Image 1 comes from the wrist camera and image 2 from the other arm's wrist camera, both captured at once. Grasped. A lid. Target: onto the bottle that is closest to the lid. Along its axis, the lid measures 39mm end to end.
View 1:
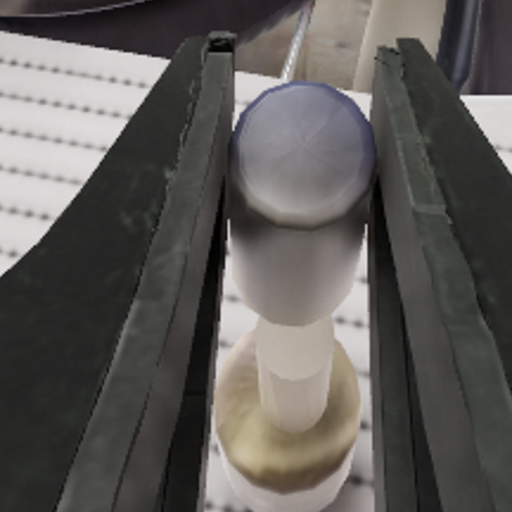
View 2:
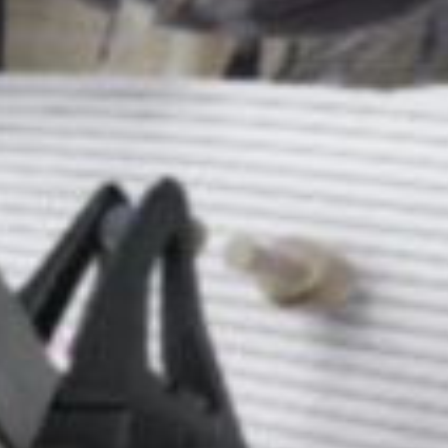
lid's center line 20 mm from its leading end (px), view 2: [152, 233]
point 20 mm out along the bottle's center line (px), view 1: [295, 288]
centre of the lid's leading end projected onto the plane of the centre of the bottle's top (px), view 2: [237, 254]
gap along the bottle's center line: 32 mm
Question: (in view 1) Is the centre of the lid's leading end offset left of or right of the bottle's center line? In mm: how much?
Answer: 0 mm
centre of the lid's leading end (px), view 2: [187, 238]
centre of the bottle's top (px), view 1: [295, 333]
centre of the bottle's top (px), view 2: [237, 254]
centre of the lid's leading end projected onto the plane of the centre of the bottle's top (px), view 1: [294, 335]
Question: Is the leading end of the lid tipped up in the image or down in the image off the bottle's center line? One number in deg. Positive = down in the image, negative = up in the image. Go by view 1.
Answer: -5
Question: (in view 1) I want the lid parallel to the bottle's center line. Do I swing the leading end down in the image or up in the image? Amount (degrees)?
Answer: 5° down
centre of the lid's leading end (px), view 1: [294, 258]
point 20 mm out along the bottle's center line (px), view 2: [207, 244]
